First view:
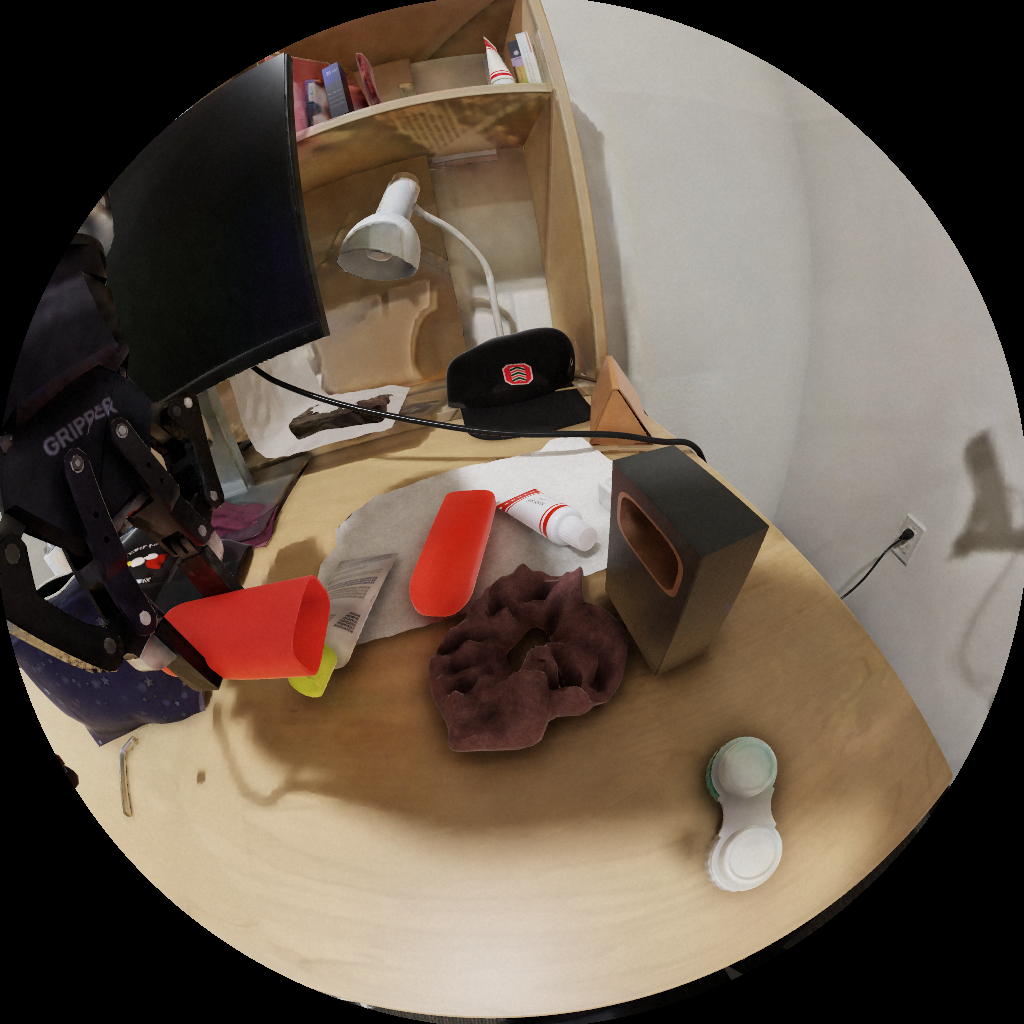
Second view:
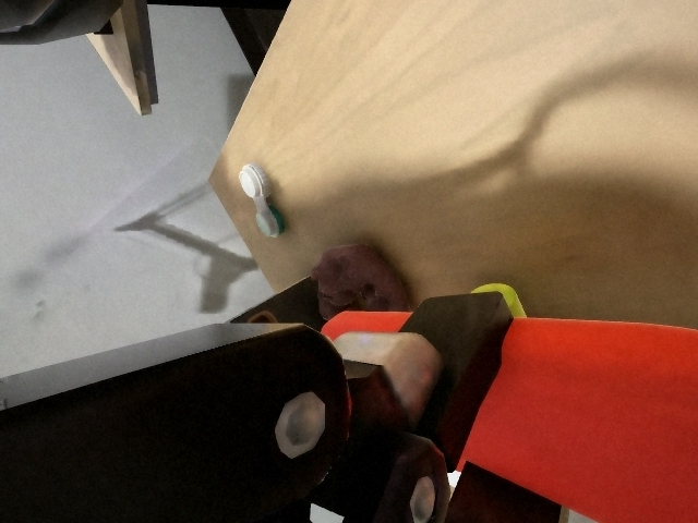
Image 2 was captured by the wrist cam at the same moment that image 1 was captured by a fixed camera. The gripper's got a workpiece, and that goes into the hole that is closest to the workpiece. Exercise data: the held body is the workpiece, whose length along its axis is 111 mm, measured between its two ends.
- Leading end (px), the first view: (312, 623)
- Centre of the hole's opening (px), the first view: (646, 541)
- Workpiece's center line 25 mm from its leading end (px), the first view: (265, 629)
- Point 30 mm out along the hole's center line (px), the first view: (577, 565)
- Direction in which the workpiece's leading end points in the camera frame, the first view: [0.97, -0.22, 0.04]
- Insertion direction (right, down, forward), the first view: [0.95, -0.27, 0.13]
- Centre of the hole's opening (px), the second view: (270, 339)
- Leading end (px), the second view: (353, 359)
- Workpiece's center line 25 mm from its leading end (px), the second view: (394, 369)
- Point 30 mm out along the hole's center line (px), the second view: (281, 340)
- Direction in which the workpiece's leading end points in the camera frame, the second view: [-0.57, 0.14, 0.81]
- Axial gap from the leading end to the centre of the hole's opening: 133.4 mm
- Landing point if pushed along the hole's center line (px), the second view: (267, 346)
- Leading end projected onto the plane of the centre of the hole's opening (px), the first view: (642, 528)

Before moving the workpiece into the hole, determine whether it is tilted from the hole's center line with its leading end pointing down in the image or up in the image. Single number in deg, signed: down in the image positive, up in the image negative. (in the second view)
-4

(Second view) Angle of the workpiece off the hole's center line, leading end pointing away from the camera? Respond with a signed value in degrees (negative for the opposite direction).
-4

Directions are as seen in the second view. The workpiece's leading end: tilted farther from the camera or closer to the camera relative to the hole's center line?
Closer

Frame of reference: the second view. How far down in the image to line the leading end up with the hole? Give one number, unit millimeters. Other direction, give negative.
-5.6

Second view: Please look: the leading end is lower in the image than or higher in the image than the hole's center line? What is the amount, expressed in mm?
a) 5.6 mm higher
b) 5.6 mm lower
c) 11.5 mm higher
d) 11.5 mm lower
b

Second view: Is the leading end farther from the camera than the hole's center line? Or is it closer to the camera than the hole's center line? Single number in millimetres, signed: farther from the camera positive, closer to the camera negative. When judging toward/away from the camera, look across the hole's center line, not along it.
-0.9
